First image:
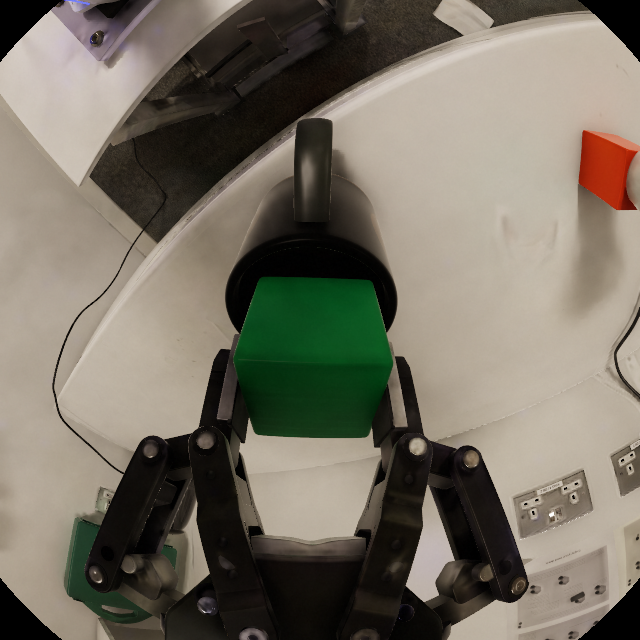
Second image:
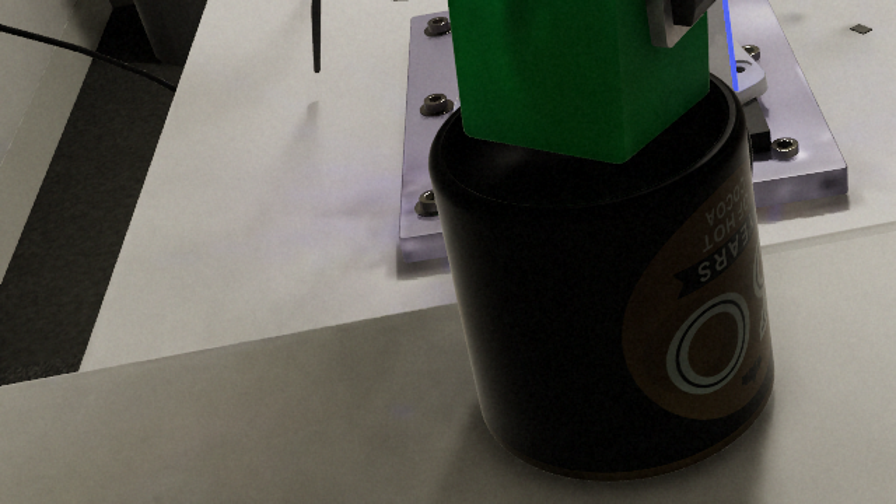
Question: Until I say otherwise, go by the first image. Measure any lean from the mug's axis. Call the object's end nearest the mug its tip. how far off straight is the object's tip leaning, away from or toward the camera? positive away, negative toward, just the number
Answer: +6.8°
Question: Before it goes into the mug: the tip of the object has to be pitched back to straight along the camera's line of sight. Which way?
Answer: Toward the lens
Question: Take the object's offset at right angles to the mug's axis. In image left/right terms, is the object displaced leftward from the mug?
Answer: No
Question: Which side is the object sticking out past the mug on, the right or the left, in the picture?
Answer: right
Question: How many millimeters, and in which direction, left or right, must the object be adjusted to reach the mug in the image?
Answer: 2.3 mm, left
